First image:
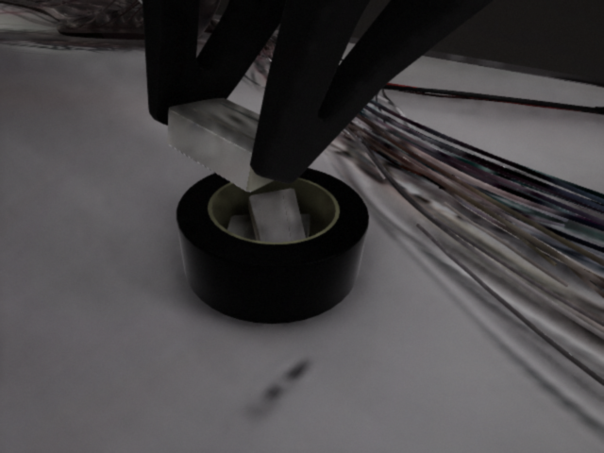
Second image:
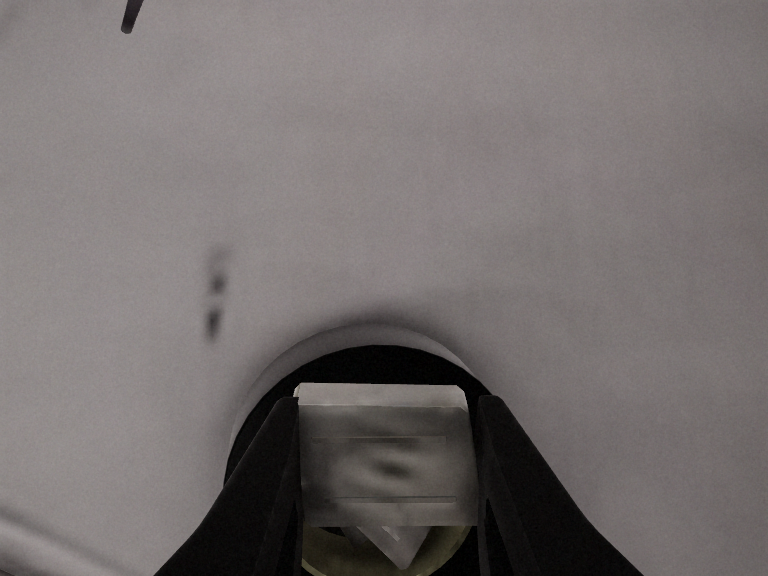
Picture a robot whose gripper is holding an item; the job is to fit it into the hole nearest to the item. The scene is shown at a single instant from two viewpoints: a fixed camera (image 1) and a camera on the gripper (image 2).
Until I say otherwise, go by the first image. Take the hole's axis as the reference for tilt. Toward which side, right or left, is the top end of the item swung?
right
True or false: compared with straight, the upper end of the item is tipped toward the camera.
False
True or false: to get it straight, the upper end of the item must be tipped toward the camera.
True
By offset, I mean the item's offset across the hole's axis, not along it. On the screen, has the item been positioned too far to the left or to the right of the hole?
It has been positioned too far to the left.
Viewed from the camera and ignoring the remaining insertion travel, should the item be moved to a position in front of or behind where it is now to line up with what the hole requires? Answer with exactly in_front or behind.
behind
